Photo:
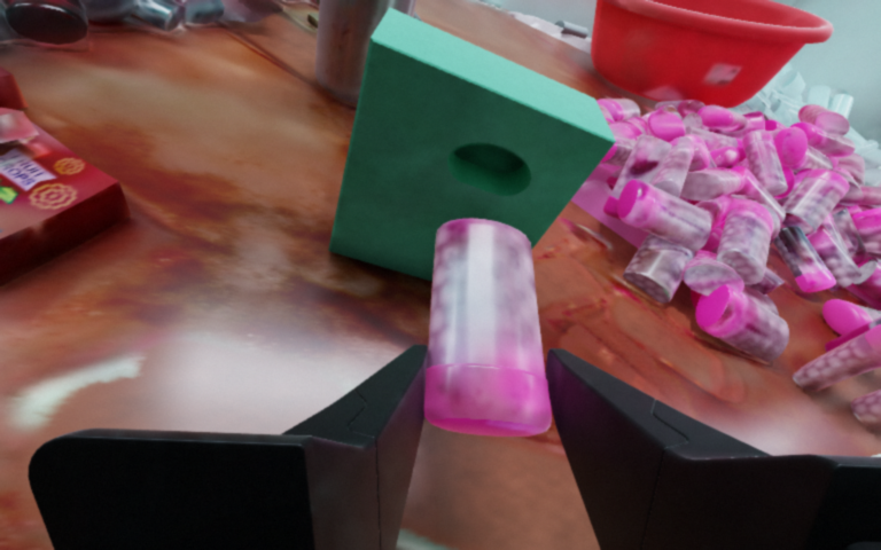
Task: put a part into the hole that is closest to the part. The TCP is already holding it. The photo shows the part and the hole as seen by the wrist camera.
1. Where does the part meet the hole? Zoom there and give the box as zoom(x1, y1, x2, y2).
zoom(260, 130, 650, 520)
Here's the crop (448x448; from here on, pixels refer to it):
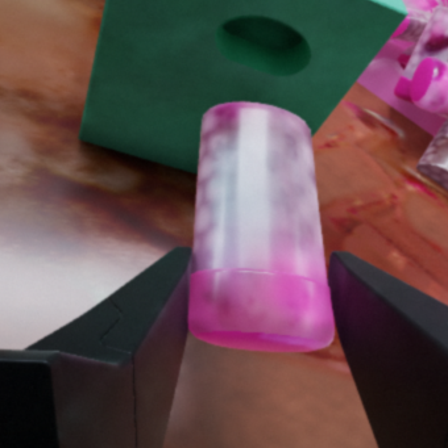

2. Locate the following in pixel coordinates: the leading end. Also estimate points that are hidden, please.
[259, 123]

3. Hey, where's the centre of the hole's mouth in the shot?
[264, 45]

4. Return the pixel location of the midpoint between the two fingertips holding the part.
[256, 268]

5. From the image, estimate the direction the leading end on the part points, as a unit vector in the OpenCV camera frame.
[0.04, -0.86, 0.51]

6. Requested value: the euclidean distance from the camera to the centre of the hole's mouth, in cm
16.3 cm

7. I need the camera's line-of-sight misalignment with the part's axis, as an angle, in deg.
53.5°

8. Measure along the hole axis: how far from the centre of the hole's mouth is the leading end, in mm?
37.1 mm

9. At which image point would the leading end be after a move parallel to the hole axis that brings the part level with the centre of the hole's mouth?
[257, 56]

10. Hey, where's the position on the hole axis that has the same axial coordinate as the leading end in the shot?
[266, 112]

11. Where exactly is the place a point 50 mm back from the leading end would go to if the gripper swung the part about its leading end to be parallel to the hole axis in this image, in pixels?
[261, 266]

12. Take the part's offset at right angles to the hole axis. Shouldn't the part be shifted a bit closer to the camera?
Yes

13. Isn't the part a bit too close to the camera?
No

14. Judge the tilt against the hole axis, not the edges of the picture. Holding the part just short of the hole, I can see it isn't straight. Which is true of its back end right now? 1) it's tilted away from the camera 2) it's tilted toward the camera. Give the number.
1

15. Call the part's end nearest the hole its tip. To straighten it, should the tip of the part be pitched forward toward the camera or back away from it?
The tip should be pitched back away from the camera.
